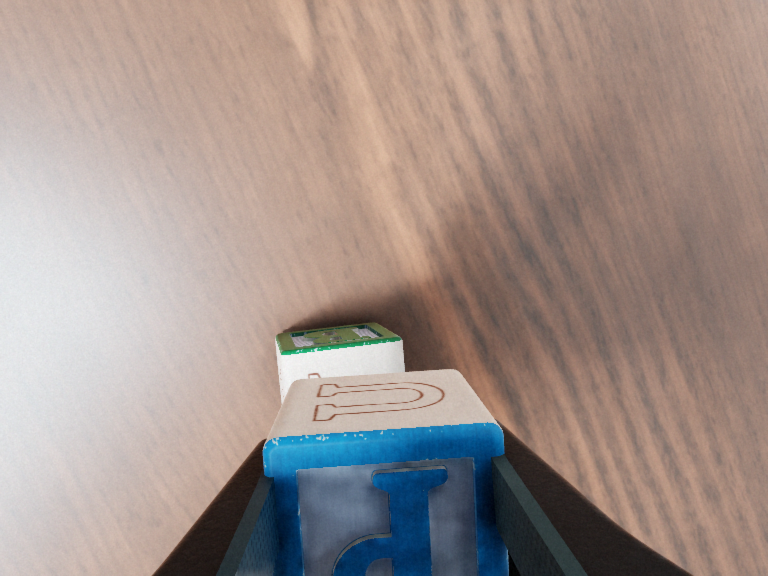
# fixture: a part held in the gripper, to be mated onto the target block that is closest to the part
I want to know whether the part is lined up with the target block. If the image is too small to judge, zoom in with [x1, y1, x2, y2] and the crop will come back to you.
[190, 166, 600, 576]
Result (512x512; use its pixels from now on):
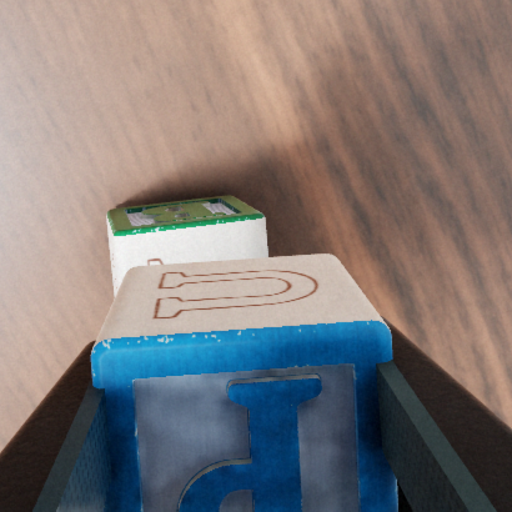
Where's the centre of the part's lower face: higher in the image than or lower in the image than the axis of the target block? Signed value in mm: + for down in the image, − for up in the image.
-1.7
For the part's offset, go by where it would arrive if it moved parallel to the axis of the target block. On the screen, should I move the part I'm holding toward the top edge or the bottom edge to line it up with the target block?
bottom
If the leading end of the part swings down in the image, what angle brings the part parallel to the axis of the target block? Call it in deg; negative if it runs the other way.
1
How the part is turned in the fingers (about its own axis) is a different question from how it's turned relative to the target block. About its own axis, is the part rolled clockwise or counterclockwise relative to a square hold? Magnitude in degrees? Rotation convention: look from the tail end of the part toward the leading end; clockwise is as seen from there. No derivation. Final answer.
clockwise, 1°
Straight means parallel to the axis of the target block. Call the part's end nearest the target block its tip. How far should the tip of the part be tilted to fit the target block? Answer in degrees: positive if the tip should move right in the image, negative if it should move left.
-11°
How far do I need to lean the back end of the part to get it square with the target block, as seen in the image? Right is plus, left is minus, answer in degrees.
11°
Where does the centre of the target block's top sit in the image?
(198,298)
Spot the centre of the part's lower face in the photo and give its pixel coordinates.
(238,362)
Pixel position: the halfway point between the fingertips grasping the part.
(239,364)
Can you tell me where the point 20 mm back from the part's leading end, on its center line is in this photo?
(245,428)
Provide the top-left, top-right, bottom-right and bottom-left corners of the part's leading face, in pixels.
(123,264), (339,250), (347,455), (138,471)
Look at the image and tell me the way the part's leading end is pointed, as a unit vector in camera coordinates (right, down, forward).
[-0.05, -0.10, 0.99]
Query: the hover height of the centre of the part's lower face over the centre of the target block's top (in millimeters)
39.7 mm
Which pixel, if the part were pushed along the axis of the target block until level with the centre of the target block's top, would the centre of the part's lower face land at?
(191,290)
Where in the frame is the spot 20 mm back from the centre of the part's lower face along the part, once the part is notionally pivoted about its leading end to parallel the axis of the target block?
(277,422)
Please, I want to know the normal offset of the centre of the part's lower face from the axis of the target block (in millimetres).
2.2 mm
